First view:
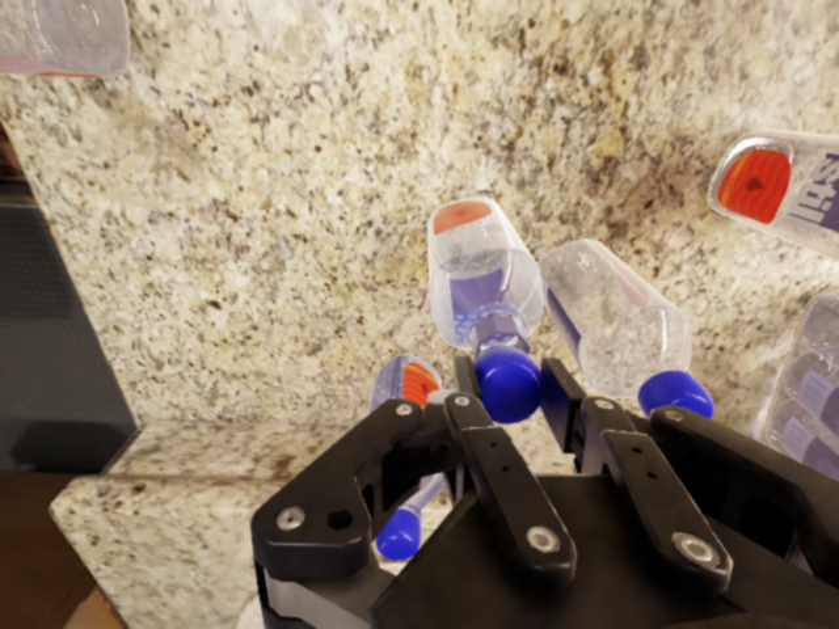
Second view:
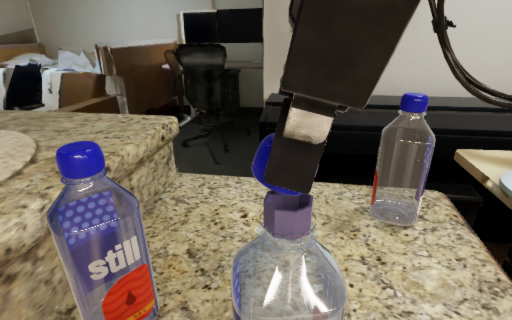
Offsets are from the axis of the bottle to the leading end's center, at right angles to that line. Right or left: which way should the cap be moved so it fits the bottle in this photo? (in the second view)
right
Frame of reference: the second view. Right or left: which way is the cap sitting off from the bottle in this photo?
left
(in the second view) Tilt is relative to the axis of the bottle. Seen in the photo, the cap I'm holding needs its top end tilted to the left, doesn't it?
Yes
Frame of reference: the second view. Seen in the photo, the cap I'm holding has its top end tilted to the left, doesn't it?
No
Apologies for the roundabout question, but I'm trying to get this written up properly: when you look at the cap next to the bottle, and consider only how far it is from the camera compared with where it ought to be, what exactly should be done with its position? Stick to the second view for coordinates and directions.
Move it closer to the camera
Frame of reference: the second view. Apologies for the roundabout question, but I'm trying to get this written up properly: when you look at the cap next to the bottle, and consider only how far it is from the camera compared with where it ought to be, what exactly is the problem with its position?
It's too far from the camera
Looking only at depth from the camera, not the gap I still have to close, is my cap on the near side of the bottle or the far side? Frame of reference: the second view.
It's on the far side.
